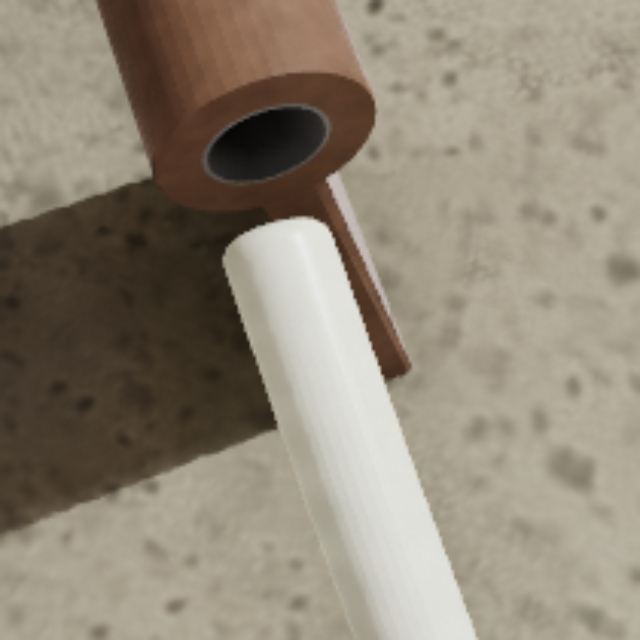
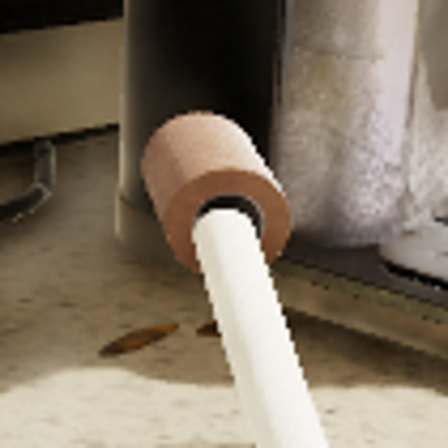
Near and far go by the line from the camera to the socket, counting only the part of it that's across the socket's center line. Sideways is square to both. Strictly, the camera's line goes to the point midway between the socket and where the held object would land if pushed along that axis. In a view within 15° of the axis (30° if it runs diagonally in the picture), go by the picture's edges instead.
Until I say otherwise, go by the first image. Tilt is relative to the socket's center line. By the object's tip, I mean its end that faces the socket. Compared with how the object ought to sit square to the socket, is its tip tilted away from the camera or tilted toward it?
Toward it
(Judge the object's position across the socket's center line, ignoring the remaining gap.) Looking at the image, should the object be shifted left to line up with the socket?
No
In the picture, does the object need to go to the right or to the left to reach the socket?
It needs to go to the right.
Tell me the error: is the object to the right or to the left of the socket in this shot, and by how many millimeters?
To the left, 2.3 millimeters
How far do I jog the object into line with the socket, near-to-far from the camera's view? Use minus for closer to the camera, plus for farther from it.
+2.8 mm
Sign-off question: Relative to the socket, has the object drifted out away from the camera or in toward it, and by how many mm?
In toward the camera, 2.8 mm
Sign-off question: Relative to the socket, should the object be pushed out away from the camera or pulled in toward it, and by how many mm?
Out away from the camera, 2.8 mm
